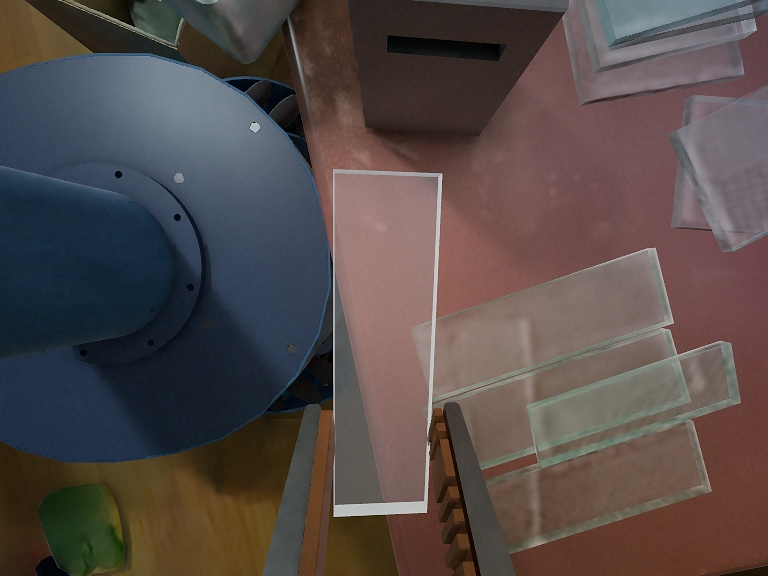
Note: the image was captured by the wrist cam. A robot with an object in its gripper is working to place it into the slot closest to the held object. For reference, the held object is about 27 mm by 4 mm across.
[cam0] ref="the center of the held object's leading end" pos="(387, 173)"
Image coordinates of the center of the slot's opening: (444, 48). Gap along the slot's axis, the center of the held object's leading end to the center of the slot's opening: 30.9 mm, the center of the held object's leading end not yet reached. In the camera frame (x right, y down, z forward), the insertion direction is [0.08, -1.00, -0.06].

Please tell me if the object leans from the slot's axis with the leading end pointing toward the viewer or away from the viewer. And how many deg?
5 deg toward
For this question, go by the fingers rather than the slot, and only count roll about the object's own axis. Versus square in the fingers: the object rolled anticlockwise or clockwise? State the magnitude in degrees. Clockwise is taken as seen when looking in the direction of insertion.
1 deg clockwise
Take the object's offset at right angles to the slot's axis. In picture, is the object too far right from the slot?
No
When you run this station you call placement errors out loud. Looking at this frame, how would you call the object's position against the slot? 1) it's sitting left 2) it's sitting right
1
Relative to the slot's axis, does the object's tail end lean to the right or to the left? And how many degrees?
3 deg right
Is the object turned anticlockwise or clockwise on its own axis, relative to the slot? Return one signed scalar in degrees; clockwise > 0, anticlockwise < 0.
+5
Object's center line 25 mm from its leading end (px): (385, 272)
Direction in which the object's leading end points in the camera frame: [0.02, -0.99, -0.14]
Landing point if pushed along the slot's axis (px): (397, 46)
